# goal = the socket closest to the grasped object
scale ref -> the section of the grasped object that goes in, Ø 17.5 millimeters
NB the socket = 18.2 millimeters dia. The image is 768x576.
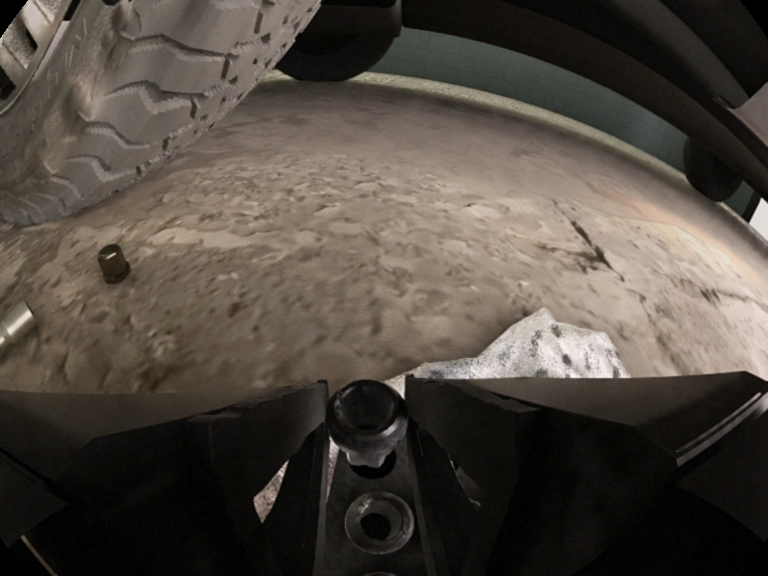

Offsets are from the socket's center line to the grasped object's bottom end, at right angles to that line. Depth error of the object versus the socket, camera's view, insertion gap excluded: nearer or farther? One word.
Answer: nearer
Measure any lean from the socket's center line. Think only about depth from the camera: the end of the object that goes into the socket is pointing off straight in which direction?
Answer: Away from the camera
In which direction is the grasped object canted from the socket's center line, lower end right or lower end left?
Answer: right
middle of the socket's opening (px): (372, 456)
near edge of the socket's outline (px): (366, 478)
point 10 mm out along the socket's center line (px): (374, 447)
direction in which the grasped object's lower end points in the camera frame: [-0.04, 0.75, 0.66]
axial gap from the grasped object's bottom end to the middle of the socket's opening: 0.0189 m
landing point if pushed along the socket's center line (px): (363, 461)
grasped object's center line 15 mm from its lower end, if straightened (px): (371, 426)
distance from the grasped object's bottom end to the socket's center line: 0.0038 m
